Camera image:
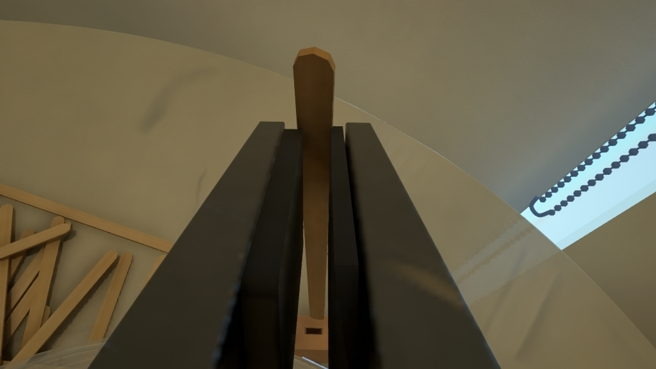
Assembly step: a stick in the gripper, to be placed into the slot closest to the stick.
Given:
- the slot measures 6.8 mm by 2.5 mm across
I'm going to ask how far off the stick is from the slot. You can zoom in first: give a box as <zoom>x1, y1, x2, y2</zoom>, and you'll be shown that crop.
<zoom>270, 260, 370, 360</zoom>
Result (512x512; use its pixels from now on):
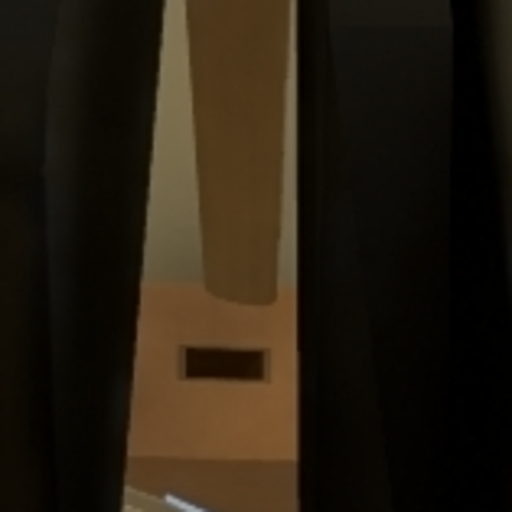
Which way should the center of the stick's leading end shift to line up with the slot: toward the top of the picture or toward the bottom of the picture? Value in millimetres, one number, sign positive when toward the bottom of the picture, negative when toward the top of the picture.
0
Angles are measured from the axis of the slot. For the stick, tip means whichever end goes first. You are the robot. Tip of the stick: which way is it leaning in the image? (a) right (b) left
a
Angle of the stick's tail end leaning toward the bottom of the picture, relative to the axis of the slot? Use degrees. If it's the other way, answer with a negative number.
1
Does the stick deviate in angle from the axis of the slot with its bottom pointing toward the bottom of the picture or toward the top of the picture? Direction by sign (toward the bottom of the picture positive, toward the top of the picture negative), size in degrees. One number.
-1
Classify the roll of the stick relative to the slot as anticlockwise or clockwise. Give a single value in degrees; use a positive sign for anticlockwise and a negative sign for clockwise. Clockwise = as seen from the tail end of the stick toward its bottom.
-11
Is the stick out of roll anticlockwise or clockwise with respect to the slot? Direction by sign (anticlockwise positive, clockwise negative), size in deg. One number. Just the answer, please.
-11
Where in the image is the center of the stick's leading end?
(242, 296)
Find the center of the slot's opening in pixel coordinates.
(224, 364)
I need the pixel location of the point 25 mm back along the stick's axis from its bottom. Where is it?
(241, 203)
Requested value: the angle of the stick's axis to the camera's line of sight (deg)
14°
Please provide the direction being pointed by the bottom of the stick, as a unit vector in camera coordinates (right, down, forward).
[-0.02, 0.51, 0.86]
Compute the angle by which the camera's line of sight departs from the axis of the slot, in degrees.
17°
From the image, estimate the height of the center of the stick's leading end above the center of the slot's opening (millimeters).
21 mm
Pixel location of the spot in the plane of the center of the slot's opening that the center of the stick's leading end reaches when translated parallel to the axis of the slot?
(193, 364)
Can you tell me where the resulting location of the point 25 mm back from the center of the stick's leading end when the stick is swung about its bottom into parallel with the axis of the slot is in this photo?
(312, 197)
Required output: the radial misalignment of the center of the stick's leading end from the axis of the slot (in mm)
3 mm
